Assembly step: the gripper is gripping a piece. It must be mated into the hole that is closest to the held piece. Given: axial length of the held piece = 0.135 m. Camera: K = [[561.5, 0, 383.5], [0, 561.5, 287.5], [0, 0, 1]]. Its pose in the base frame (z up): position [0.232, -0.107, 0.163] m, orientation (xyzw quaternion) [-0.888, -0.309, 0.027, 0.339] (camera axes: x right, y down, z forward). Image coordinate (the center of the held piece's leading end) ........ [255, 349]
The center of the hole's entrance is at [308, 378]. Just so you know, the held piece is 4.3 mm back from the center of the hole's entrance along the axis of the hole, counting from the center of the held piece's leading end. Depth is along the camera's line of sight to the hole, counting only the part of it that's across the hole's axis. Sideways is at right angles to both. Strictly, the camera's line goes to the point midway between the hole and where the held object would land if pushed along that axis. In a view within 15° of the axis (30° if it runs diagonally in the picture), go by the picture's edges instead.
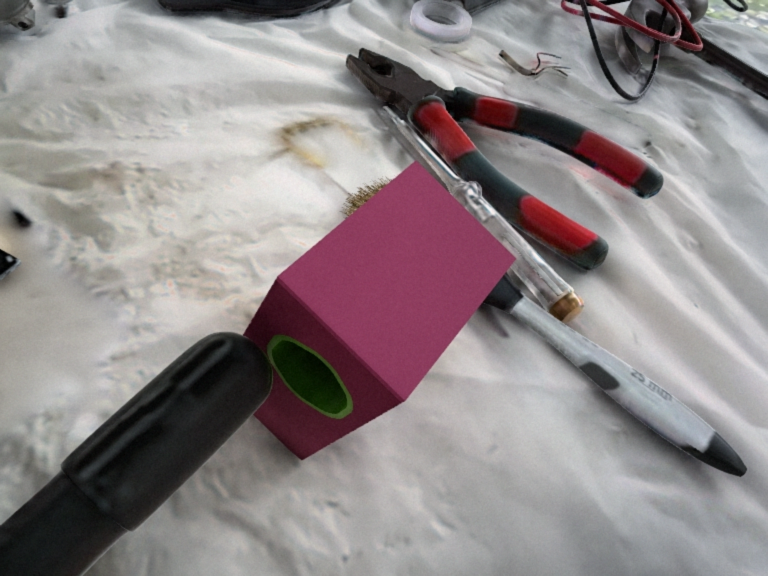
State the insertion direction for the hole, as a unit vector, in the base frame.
[0.00, 1.00, 0.00]
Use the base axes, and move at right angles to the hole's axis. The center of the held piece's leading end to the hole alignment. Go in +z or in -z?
-z
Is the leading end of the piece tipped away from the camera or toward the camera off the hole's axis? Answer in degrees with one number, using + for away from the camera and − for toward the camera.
-8.8
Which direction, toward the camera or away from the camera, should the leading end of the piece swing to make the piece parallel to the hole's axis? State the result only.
away
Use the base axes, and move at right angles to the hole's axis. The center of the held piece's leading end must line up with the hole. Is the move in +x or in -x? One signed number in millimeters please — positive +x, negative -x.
12.3
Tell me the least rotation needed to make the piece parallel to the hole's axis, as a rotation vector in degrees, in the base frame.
[-9, 0, 2]
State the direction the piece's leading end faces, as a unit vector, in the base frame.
[0.04, 0.99, 0.15]
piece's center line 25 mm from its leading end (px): [168, 433]
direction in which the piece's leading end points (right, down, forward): [0.61, -0.65, 0.45]
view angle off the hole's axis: 66.0 deg
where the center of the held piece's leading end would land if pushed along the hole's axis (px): [268, 337]
